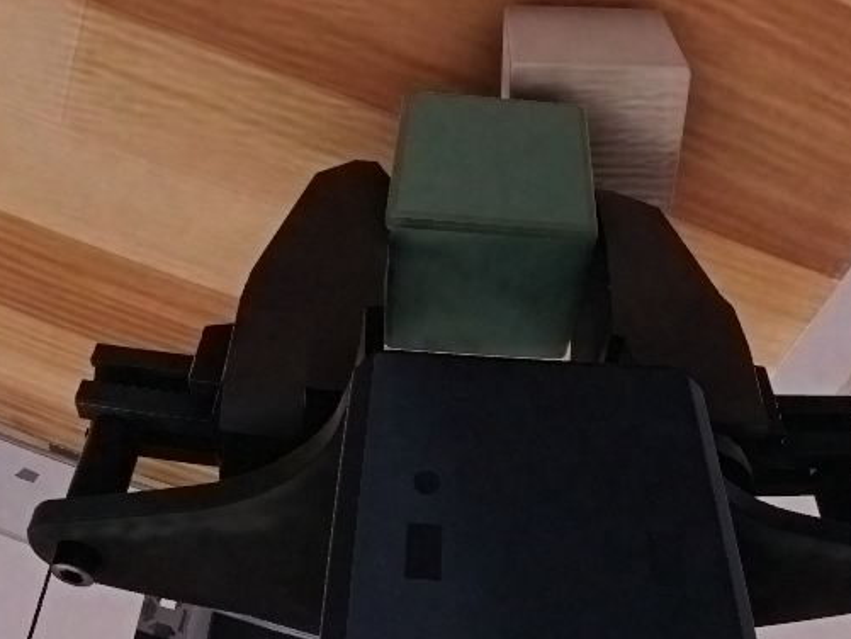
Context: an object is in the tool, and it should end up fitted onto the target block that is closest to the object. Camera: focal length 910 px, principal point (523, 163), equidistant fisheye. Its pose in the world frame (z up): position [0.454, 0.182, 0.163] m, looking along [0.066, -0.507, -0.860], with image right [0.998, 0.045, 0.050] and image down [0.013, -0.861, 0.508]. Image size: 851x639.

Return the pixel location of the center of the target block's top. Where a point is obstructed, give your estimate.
(595, 146)
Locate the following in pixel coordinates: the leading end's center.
(486, 164)
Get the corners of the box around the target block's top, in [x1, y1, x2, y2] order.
[503, 65, 693, 218]
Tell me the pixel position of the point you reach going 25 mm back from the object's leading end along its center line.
(484, 277)
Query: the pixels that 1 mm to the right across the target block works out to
5.8
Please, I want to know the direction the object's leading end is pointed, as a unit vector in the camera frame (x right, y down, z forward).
[-0.02, -0.67, 0.75]
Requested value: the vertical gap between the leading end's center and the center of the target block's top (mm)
3.1 mm
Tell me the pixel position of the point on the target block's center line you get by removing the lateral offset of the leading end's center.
(597, 155)
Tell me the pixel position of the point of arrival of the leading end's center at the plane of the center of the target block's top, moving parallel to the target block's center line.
(486, 155)
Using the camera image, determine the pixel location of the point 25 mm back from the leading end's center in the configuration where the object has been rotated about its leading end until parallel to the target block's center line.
(489, 253)
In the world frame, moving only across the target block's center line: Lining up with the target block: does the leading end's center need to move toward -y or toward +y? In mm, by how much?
+y, 2.1 mm
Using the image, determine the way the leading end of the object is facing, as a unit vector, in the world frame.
[0.02, 0.19, -0.98]
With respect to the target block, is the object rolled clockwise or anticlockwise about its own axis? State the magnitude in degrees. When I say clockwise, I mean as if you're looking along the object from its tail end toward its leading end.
clockwise, 4 degrees
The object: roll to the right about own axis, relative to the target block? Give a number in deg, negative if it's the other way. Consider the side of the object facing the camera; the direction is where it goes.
4
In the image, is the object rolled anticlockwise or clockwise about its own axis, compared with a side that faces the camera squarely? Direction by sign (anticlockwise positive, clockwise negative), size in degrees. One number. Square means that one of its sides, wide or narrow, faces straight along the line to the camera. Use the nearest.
-4
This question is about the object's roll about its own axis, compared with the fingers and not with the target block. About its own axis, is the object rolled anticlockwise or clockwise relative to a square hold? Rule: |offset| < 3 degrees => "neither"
neither
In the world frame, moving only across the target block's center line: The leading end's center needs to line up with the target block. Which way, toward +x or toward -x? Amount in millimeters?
+x, 18.5 mm
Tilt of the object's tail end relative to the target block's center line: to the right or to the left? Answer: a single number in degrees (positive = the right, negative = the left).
-3
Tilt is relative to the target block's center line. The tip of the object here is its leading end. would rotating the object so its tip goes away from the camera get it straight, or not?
yes
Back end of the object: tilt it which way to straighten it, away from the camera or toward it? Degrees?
Toward the camera, 11°
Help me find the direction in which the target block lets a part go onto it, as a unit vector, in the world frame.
[0.00, 0.00, -1.00]
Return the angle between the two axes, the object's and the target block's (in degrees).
11 degrees
